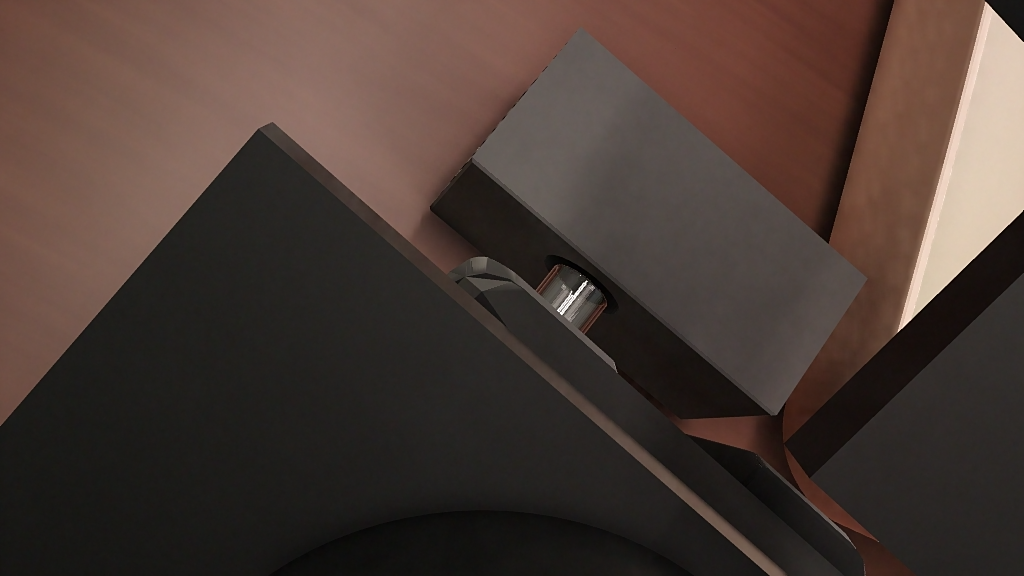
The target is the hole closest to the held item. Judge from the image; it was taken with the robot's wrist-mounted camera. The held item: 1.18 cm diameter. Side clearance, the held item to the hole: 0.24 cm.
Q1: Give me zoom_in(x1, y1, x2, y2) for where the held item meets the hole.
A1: zoom_in(510, 210, 650, 350)
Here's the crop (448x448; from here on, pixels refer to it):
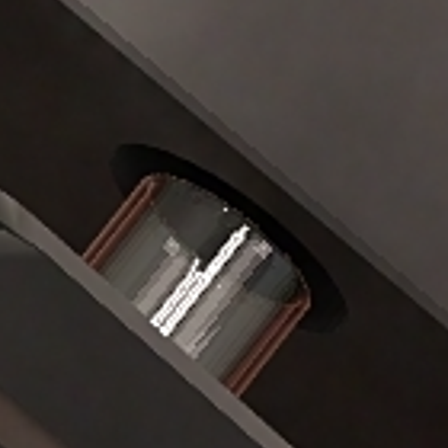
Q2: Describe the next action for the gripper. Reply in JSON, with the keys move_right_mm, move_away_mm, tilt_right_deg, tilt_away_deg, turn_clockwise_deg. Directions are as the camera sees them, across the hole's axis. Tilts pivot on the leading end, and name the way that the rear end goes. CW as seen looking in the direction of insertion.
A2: {"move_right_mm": -0.1, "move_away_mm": 0.2, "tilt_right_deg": 1, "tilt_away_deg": 0, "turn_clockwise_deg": 0}
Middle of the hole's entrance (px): [227, 239]
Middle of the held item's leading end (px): [226, 241]
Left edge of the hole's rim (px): [110, 151]
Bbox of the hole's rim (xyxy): [109, 143, 347, 333]
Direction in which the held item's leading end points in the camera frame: [0.61, -0.75, 0.26]
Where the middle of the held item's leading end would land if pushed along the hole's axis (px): [228, 239]
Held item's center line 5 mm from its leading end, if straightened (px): [175, 309]
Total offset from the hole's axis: 0.000 m
